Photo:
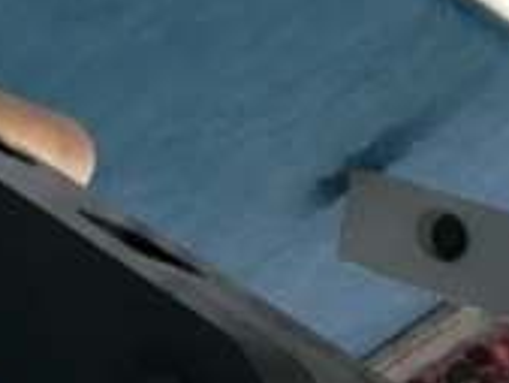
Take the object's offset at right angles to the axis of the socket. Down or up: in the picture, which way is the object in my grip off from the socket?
down
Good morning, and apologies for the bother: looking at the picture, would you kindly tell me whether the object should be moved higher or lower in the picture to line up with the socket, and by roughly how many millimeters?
Higher, by 4.4 mm
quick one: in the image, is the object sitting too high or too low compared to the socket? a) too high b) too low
b
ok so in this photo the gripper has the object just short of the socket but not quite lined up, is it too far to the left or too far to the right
too far to the left
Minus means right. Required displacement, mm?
-2.5 mm
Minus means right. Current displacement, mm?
2.5 mm
